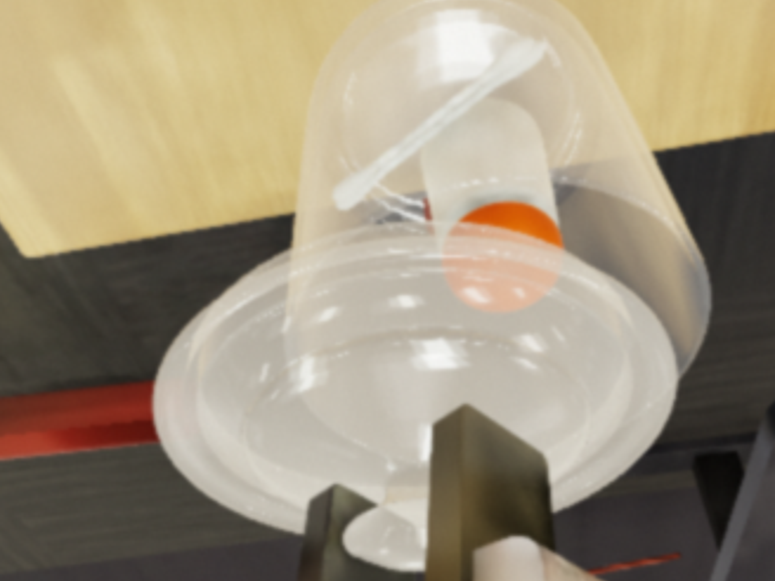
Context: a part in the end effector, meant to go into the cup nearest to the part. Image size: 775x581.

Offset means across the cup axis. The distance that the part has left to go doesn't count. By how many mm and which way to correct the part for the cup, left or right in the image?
17.4 mm right

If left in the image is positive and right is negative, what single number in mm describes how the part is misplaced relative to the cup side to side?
+17.4 mm

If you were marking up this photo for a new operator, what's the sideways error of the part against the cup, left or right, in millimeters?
Left, 17.4 mm

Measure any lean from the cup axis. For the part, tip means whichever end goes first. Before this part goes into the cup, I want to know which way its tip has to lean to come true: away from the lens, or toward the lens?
Away from the lens

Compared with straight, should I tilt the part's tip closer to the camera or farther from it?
Farther from the camera.

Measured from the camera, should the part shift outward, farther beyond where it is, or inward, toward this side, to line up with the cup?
Outward

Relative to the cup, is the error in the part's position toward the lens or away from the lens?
Toward the lens
